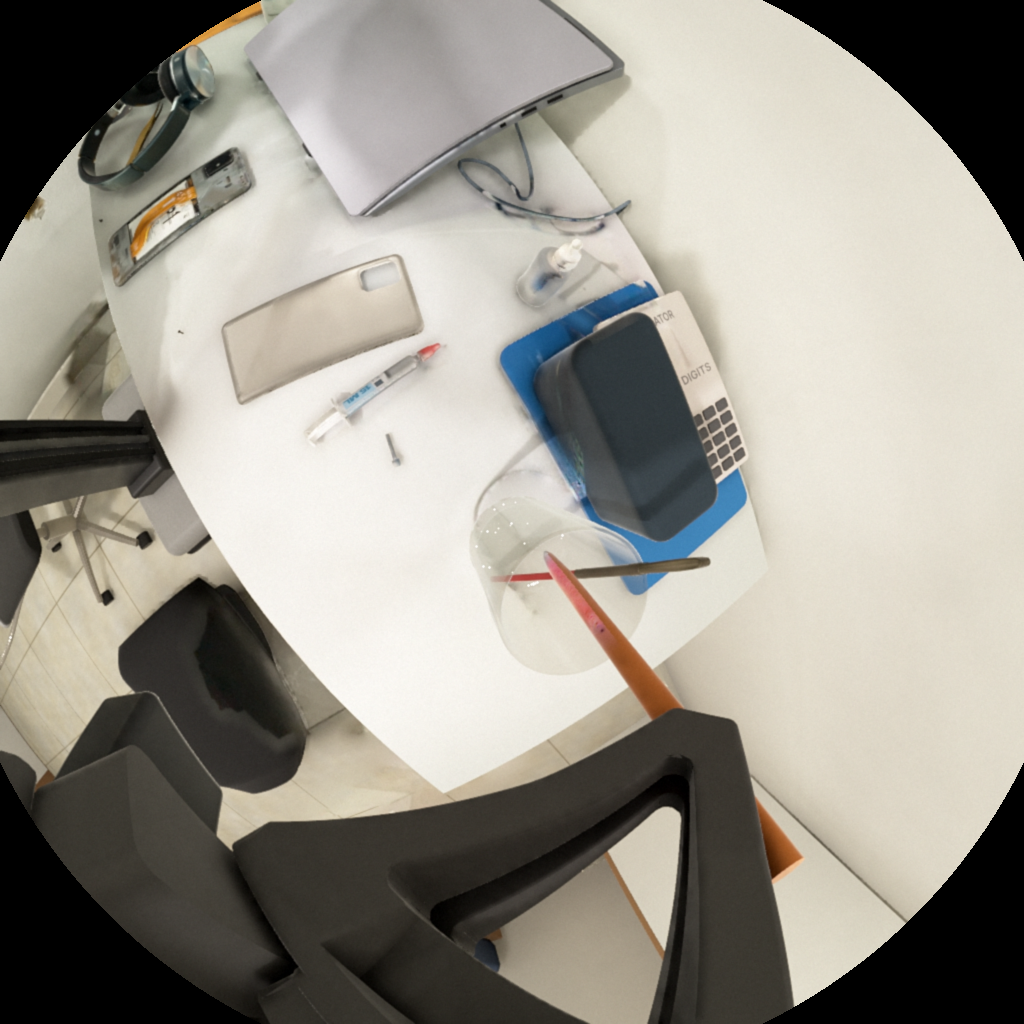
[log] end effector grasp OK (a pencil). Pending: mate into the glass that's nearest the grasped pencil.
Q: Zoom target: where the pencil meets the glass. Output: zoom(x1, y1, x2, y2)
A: zoom(290, 350, 810, 870)
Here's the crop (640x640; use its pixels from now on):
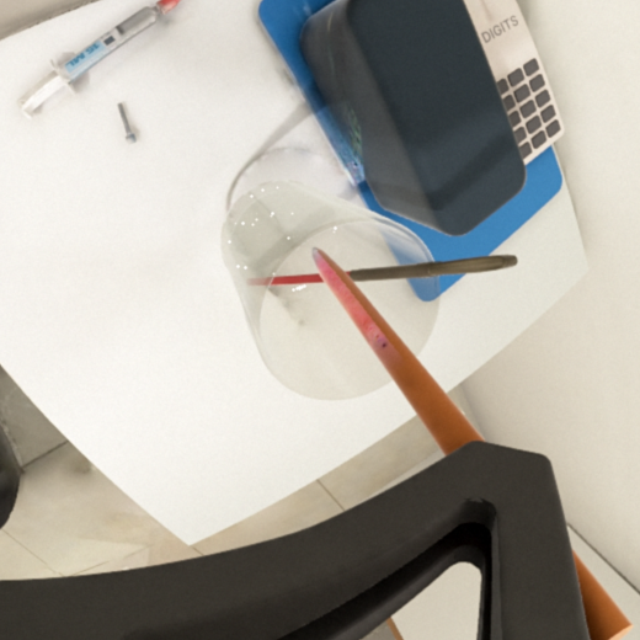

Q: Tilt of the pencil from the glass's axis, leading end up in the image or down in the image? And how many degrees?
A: up, 3.0°

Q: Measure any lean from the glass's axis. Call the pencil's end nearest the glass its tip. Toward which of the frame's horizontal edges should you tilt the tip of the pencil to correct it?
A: Toward the bottom edge

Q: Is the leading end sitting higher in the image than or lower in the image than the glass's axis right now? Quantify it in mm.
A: higher, 29.9 mm

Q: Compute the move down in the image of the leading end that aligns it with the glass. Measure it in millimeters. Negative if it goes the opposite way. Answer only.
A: 29.9

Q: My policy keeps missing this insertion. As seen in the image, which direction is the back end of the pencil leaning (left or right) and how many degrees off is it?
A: Left, 3.7 degrees

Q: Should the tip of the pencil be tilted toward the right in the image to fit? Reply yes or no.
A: no

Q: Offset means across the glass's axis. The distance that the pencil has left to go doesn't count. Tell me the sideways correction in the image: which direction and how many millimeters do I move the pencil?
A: Right, 18.2 mm

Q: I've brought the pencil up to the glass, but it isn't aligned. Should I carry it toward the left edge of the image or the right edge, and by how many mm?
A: The right edge, 18.2 mm

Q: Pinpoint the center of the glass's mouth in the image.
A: (354, 316)

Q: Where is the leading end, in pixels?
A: (314, 249)

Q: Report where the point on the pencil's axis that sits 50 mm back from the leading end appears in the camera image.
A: (357, 305)

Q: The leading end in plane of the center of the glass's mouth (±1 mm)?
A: yes

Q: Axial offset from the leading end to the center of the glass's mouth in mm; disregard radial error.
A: 0.3 mm

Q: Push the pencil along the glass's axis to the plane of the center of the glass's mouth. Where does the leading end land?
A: (314, 249)

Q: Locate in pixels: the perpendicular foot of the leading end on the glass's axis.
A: (354, 316)

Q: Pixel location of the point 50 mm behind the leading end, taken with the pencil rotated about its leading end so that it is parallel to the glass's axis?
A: (368, 296)

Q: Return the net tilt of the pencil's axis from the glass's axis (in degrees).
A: 4.8°

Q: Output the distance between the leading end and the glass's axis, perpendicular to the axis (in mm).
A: 35.1 mm
